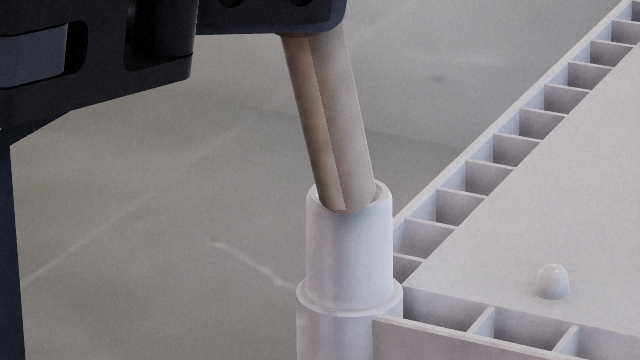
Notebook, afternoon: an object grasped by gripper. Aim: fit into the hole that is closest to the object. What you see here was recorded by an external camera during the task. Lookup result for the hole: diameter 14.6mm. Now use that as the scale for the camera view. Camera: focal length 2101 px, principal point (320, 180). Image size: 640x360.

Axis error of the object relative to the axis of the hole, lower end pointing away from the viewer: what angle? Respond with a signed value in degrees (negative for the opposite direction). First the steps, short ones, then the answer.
If it were straight, the object would be seen about 65° from end-on
It's seen about 58° from end-on
Its tail end leans 65 - 58 = 7° toward the viewer, so its lower end points away from the viewer
Final answer: 7
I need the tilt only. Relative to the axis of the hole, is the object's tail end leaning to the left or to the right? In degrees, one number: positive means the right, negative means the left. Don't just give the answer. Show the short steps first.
Lower end at (348, 202)
30 mm back along its center line: (323, 90)
If it were straight, that would be at (348, 81)
The difference has a component of 24.4 px to the left
At about 4.47 px/mm, that's 24.4 / 4.47 = 5.5 mm
Its tail end leans asin(5.5 / 30) = 11° that way, so its lower end points to the right
Final answer: -11
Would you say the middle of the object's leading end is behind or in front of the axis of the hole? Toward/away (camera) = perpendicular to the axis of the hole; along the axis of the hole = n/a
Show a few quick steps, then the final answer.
Lower end at (348, 202), hole at (349, 191)
Gap along the axis ≈ 2.1 mm
Pushed straight in, it lands at (348, 210)
Its miss has a component of 19.0 px toward the viewer
Scale that way ≈ 1.82 px/mm
Offset = 19.0 / 1.82 = 10.4 mm
Final answer: in front
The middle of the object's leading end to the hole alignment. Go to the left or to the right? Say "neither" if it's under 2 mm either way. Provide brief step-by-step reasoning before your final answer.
Lower end at (348, 202), hole at (349, 191)
Gap along the axis ≈ 2.1 mm
Pushed straight in, it lands at (348, 210)
Its miss has a component of 0.9 px to the left
Scale that way ≈ 4.29 px/mm
Offset = 0.9 / 4.29 = 0.2 mm
Final answer: neither
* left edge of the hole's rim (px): (316, 191)
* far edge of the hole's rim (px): (349, 178)
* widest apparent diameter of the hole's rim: 65 px
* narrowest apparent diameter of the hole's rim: 27 px
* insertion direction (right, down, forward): [0.01, 0.91, 0.42]
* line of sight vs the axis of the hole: 65°
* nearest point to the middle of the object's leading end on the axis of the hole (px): (349, 183)
